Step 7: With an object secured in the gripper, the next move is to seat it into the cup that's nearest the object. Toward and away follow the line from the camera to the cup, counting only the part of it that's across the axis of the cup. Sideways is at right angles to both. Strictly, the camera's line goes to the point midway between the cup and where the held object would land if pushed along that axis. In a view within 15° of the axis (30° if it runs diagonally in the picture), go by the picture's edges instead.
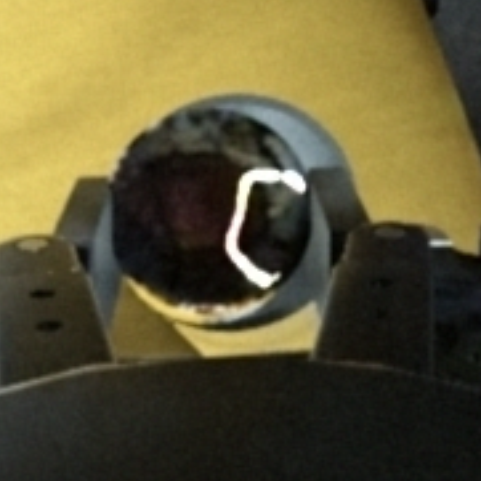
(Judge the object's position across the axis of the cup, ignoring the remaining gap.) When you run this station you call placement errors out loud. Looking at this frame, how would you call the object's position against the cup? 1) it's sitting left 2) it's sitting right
1

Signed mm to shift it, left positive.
-7 mm

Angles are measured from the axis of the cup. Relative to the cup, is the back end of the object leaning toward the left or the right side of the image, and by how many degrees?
Toward the right side, 6 degrees

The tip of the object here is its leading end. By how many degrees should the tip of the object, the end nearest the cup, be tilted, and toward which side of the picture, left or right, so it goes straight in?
6° to the right

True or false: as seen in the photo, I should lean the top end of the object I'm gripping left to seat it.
True

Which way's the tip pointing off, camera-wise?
Away from the camera.

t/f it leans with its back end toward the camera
true

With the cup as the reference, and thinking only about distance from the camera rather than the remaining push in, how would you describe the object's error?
Closer to the camera than the target
